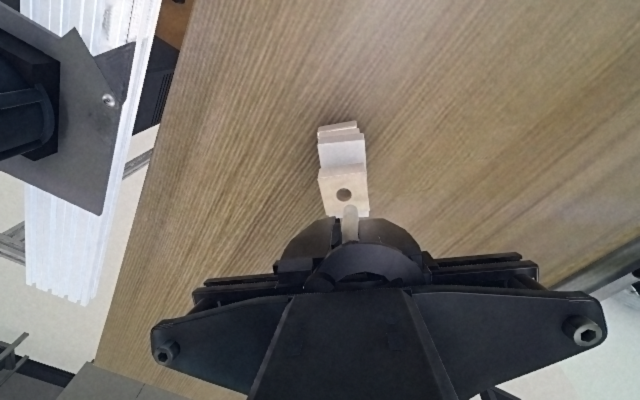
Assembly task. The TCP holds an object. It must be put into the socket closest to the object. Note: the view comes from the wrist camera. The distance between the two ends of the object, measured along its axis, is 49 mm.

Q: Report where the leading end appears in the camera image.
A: [350, 211]

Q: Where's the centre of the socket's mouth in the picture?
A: [343, 195]

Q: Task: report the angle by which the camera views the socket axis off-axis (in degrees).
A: 30

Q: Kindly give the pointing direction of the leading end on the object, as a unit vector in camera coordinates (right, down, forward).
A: [0.10, -0.27, 0.96]

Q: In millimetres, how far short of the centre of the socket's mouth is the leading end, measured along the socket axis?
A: 18.5 mm

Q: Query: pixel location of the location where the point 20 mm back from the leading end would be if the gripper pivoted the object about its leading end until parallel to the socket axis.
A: [350, 233]

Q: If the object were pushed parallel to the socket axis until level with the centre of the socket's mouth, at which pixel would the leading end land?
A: [349, 195]

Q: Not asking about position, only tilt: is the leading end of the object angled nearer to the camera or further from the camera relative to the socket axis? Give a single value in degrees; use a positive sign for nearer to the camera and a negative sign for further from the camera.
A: -16
